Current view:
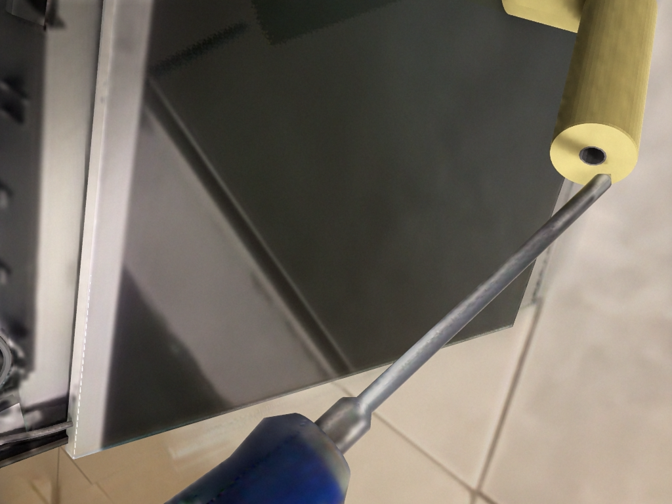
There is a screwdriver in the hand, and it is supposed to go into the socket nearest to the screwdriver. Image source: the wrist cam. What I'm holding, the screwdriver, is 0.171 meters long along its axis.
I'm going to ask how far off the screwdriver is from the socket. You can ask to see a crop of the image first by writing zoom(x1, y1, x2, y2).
zoom(500, 120, 640, 260)
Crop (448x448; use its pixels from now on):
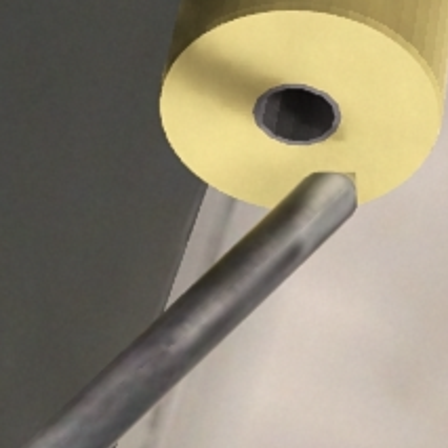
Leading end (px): (355, 171)
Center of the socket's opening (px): (296, 114)
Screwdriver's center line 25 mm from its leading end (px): (134, 386)
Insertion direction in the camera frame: [0.32, -0.74, 0.59]
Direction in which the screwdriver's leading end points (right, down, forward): [0.69, -0.57, 0.44]
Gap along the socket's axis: 2.3 mm
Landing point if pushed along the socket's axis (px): (359, 147)
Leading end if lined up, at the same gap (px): (292, 138)
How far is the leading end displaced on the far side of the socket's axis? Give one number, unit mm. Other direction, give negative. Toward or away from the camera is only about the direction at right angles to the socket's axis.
2.2
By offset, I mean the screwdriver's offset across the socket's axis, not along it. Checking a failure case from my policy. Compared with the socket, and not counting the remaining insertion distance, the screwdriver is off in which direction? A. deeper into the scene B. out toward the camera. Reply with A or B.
A
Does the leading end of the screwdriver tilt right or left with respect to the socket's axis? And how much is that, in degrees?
Right, 25.1°
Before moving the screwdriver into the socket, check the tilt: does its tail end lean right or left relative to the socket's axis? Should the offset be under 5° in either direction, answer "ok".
Left
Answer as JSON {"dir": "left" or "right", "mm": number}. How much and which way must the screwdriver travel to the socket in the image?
{"dir": "left", "mm": 4.2}
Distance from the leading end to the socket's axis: 4.7 mm
